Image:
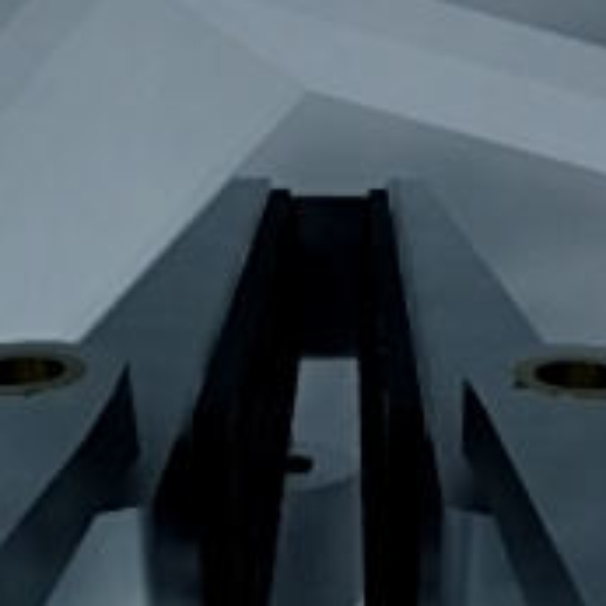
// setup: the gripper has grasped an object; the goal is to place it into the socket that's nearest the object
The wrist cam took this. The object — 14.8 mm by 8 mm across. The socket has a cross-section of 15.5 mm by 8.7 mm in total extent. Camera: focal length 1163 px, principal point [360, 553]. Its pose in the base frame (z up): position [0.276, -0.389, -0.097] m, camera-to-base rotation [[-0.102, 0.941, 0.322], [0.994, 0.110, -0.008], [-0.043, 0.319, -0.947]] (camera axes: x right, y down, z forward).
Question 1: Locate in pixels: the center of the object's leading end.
[330, 360]

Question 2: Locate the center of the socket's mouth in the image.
[250, 464]

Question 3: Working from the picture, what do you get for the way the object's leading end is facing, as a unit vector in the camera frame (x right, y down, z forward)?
[0.00, 0.99, 0.14]

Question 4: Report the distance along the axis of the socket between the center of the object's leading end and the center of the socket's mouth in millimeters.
12.6 mm

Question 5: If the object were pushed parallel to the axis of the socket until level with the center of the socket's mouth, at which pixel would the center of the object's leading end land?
[331, 461]

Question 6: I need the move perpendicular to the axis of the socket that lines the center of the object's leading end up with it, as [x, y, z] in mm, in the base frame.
[1.1, -9.9, 1.7]

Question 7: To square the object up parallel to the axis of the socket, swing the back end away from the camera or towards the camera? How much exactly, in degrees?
towards, 11 degrees

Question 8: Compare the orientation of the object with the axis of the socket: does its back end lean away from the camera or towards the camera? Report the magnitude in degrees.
away, 11 degrees

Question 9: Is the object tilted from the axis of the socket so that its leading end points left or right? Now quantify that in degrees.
left, 1 degree

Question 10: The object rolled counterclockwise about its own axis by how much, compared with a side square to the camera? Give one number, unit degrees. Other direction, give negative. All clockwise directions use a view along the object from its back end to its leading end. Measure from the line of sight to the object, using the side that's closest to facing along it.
-1

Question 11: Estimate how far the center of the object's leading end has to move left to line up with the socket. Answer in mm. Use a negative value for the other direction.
10.1

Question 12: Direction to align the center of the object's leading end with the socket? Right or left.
left

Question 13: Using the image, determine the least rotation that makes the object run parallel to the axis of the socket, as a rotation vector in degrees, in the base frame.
[-1, 11, 0]
